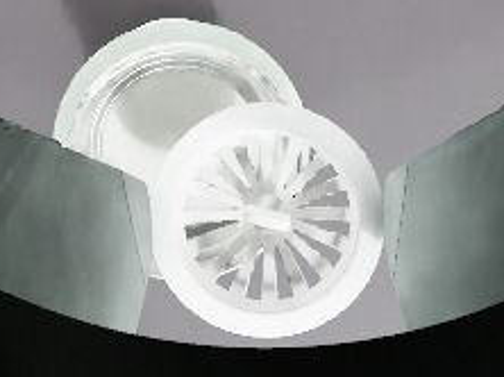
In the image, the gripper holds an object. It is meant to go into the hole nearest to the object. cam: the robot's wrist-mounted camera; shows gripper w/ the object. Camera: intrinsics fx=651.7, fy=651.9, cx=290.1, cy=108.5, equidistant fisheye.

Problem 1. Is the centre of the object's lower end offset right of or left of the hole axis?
right
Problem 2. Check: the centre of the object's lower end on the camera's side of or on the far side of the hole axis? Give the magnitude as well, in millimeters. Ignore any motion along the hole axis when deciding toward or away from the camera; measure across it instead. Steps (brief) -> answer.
Leading end at x=268, y=213, hole at x=184, y=169
Gap along the axis ≈ 6.6 mm
Pushed straight in, it lands at x=263, y=204
Its miss has a component of 59.2 px away from the camera
Scale that way ≈ 4.6 px/mm
Offset = 59.2 / 4.6 = 12.9 mm
=> far side, 12.9 mm
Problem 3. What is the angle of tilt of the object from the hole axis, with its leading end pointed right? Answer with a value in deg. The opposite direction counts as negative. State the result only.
6
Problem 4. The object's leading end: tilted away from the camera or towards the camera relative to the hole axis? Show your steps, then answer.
If it were straight, the object would be seen about 20° from end-on
It's seen about 5° from end-on
Its back end leans 20 - 5 = 15° towards the camera, so its leading end points away from the camera
=> away
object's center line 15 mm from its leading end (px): x=266, y=220
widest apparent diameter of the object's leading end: 151 px
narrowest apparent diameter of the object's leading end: 148 px
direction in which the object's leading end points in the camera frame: [-0.01, 0.07, 1.00]
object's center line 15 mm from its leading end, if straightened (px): x=281, y=238
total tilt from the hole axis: 16°
